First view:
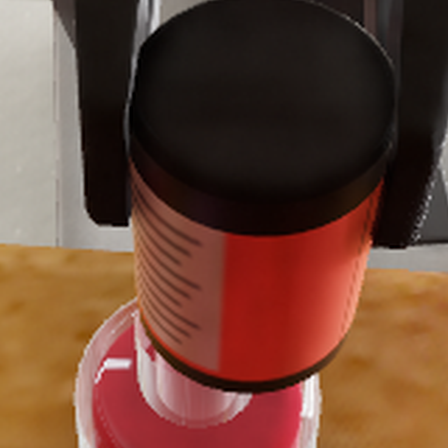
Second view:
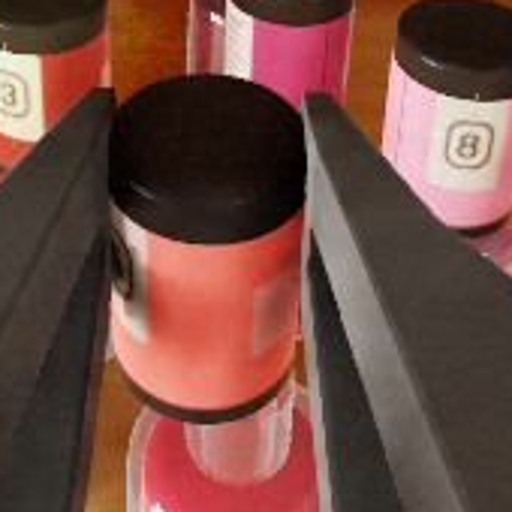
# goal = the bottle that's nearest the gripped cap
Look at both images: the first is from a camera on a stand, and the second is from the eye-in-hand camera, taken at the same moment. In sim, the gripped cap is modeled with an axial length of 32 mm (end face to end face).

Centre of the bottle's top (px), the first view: (198, 321)
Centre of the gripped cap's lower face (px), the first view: (245, 296)
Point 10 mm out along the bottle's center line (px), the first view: (198, 268)
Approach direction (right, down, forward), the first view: [0.03, 0.59, 0.81]
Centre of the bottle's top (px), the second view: (240, 373)
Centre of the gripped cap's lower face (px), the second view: (203, 342)
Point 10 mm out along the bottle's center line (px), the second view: (244, 313)
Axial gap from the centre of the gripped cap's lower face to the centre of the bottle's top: 5 mm
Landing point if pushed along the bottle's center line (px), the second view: (202, 373)
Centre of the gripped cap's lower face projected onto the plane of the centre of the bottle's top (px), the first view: (243, 322)

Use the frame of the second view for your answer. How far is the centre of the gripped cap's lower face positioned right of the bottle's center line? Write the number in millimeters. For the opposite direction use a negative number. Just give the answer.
-5

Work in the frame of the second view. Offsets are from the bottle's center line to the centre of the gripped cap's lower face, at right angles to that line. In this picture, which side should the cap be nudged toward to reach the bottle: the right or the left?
It should be nudged toward the right.

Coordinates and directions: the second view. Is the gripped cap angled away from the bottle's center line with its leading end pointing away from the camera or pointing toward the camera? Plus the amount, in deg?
Away, 1 degree

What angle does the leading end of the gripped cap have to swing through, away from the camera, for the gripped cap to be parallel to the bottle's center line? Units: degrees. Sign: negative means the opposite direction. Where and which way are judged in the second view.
-1

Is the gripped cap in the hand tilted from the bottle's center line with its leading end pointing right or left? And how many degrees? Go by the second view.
0 degrees

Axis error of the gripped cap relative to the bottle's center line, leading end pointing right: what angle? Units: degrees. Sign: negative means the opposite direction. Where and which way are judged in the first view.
0
